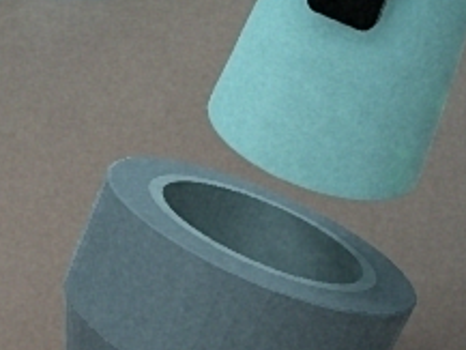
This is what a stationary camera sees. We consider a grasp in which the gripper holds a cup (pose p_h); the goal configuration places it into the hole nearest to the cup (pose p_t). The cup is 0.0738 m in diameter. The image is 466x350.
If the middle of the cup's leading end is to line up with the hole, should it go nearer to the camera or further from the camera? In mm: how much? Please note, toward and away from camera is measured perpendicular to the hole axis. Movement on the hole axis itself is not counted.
Unclear from this view: somewhere between 2.0 mm further and 14.0 mm further. A closer look or another angle would help.
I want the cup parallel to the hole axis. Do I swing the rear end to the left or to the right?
Right
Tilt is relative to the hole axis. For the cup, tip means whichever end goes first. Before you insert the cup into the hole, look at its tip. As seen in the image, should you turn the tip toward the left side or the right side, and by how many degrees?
The left side, 2 degrees
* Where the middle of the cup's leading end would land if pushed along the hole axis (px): (268, 236)
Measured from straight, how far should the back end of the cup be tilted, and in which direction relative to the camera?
13°, away from the camera
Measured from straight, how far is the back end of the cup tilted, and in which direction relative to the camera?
13°, toward the camera
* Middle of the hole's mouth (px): (262, 230)
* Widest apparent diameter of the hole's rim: 218 px
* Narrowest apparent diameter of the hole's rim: 59 px
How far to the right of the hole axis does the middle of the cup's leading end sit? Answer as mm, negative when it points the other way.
2.7
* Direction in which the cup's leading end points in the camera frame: [-0.24, 0.78, 0.57]
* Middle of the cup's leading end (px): (313, 138)
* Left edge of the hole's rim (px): (163, 186)
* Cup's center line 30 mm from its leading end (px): (346, 58)
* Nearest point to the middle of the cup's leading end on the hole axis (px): (307, 133)
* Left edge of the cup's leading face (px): (210, 98)
